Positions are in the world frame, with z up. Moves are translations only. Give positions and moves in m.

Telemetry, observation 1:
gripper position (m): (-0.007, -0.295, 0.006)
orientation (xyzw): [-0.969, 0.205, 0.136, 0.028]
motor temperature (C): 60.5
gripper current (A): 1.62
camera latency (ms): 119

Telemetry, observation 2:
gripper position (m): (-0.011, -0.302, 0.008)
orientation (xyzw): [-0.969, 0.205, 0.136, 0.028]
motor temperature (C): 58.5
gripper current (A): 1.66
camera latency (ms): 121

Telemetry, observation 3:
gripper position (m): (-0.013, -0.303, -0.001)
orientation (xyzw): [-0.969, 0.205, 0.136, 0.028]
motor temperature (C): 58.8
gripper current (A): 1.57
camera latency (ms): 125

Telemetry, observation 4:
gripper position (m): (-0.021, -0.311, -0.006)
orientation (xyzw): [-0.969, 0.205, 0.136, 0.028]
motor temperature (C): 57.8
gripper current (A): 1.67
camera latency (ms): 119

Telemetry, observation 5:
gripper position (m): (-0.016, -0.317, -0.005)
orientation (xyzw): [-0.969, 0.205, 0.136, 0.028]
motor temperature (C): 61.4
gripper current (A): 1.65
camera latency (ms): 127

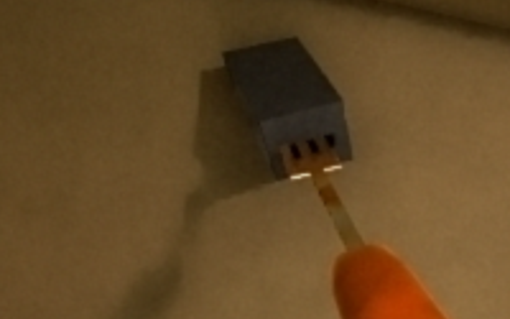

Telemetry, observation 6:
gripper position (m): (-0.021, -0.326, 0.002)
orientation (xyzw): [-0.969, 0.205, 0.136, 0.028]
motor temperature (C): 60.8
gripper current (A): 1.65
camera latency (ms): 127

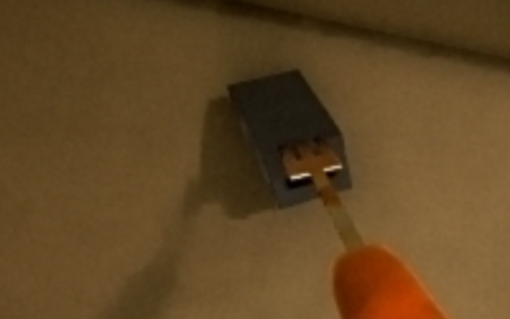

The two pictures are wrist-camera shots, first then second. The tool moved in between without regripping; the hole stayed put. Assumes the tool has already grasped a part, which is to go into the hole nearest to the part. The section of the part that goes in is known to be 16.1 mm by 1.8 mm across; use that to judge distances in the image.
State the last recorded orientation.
[-0.969, 0.205, 0.136, 0.028]

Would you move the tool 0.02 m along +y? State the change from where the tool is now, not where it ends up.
(0.000, 0.020, 0.000)

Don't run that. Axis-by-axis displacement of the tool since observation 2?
(-0.010, -0.024, -0.006)
